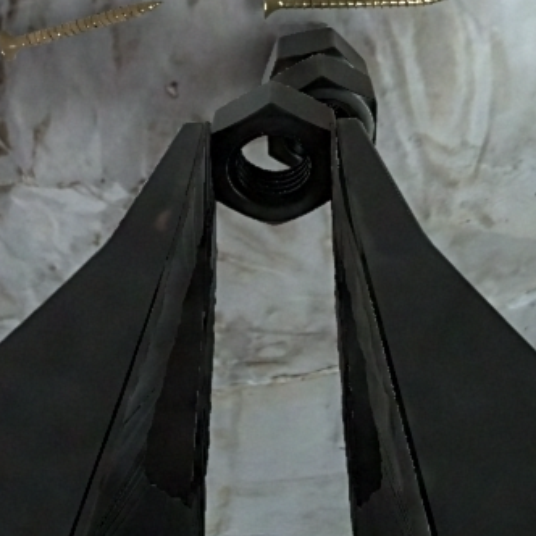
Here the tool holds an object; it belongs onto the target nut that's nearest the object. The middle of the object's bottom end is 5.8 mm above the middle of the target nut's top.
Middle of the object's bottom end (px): [274, 138]
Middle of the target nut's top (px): [321, 132]
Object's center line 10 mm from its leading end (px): [273, 165]
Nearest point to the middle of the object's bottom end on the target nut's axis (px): [323, 149]
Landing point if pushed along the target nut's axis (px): [275, 122]
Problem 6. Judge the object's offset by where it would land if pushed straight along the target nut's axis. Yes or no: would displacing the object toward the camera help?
No
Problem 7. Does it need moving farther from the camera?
Yes.
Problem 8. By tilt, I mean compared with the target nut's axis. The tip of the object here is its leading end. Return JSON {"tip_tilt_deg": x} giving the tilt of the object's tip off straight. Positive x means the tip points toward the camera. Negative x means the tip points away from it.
{"tip_tilt_deg": -7}
